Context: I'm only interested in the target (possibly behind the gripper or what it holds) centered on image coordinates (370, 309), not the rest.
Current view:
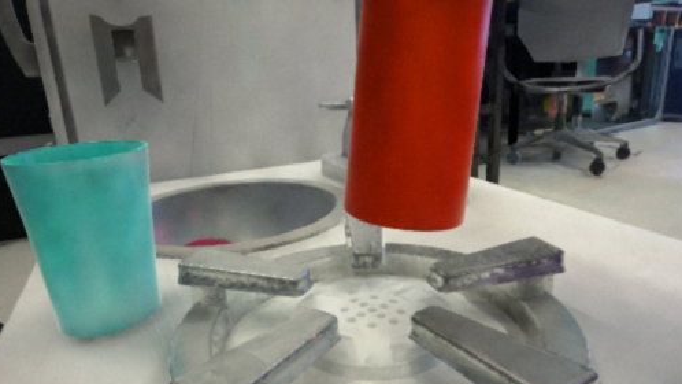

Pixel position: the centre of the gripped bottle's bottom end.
[402, 215]
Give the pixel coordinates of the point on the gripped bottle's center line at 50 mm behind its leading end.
[422, 39]
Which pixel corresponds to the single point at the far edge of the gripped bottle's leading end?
[399, 202]
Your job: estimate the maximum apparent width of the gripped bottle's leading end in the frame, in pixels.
121 px
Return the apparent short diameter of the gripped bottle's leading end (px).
29 px
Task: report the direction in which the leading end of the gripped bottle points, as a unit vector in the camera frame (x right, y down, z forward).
[-0.08, 0.97, 0.22]
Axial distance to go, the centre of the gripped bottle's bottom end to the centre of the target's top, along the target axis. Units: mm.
35 mm
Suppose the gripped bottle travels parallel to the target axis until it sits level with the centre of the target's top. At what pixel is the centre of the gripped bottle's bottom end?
[404, 320]
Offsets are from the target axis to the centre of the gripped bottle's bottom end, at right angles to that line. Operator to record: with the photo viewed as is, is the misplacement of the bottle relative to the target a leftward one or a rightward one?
Rightward
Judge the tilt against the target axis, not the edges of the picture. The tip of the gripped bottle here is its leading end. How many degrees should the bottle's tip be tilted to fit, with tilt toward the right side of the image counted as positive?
7°
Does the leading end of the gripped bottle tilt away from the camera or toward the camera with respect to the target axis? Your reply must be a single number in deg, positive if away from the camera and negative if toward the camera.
-4
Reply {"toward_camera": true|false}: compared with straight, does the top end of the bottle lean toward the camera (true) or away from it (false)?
{"toward_camera": false}
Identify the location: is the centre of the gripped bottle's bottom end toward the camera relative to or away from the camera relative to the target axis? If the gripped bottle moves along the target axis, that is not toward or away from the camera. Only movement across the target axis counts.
Toward
